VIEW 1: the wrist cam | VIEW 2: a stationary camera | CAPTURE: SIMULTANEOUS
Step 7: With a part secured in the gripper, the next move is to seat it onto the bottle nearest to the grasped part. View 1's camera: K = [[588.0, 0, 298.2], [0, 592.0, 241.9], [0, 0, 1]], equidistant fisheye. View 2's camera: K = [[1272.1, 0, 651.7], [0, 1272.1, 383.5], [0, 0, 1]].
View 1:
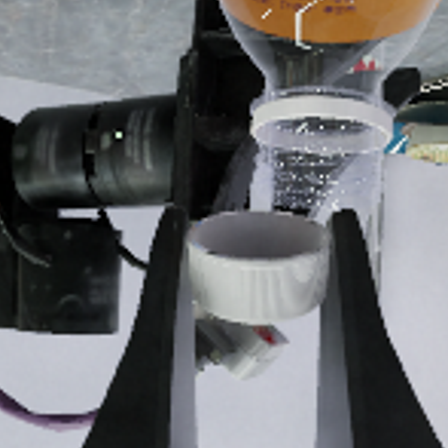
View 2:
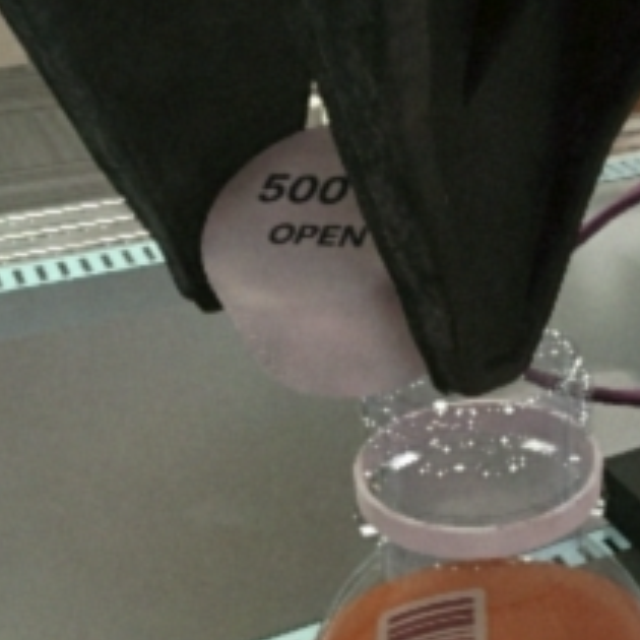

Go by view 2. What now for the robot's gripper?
Tilt the part's back end 14 degrees right and 23 degrees away from the camera, pivoting on its leading end. Move the part 11 mm right and 6 mm toward the camera. Then slide it straight on.
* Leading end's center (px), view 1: (259, 233)
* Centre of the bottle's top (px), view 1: (319, 201)
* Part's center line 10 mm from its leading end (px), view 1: (258, 276)
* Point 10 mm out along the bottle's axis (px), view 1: (317, 249)
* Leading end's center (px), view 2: (372, 291)
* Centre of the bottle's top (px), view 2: (474, 362)
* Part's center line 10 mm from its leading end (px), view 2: (342, 232)
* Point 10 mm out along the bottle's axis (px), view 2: (470, 283)
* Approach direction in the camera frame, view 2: [-0.03, 0.88, 0.48]
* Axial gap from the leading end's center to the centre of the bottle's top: 7 mm
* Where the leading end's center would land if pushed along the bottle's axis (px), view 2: (377, 345)
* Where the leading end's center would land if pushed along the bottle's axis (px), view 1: (261, 199)
